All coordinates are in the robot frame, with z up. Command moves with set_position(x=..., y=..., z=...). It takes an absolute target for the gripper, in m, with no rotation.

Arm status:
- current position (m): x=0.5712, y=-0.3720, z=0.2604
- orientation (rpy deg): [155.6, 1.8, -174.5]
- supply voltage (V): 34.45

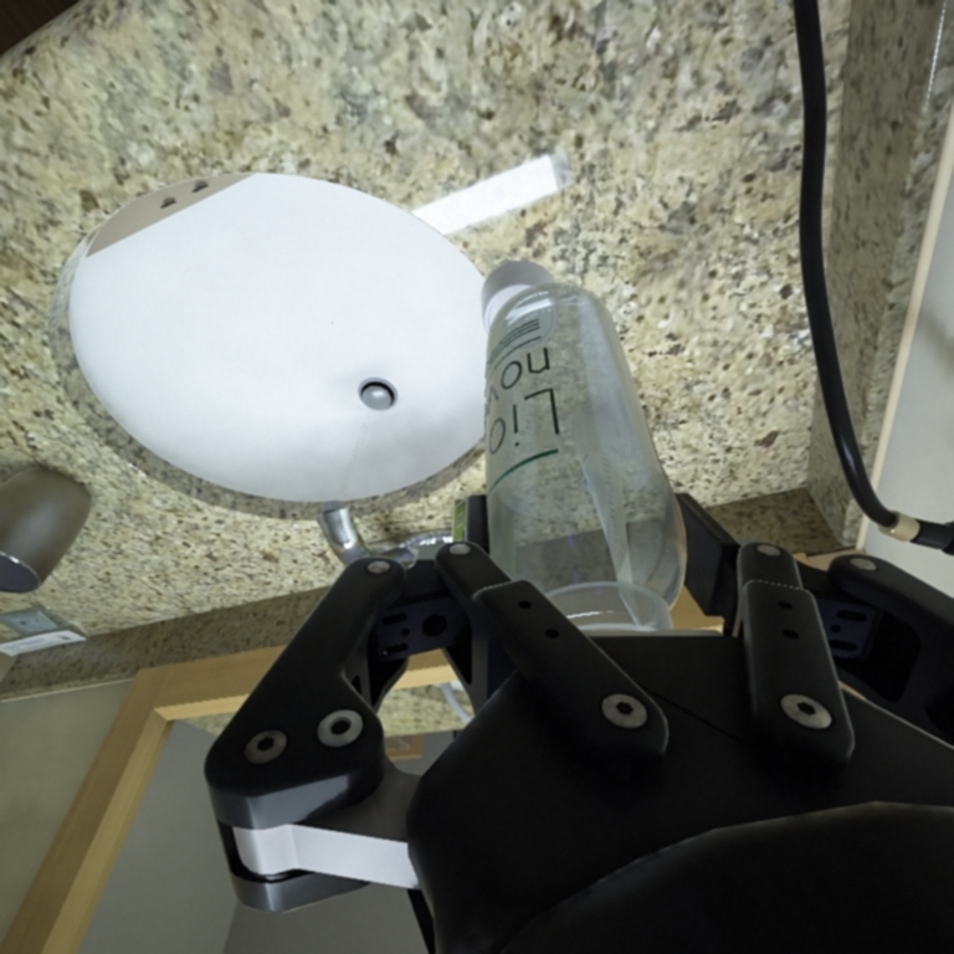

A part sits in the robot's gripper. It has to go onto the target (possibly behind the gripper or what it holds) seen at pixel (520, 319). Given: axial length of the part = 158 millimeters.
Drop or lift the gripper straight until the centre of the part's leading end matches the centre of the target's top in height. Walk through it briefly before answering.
Now at x=0.5712, y=-0.3720, z=0.2604
Move by x=0.0000, y=0.0000, z=-0.0055
x: 0.5712 + 0.0000 = 0.5712
y: -0.3720 + 0.0000 = -0.3720
z: 0.2604 - 0.0055 = 0.2549
=> set_position(x=0.5712, y=-0.3720, z=0.2549)
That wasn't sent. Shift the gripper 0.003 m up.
set_position(x=0.5712, y=-0.3720, z=0.2634)
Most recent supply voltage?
34.45 V
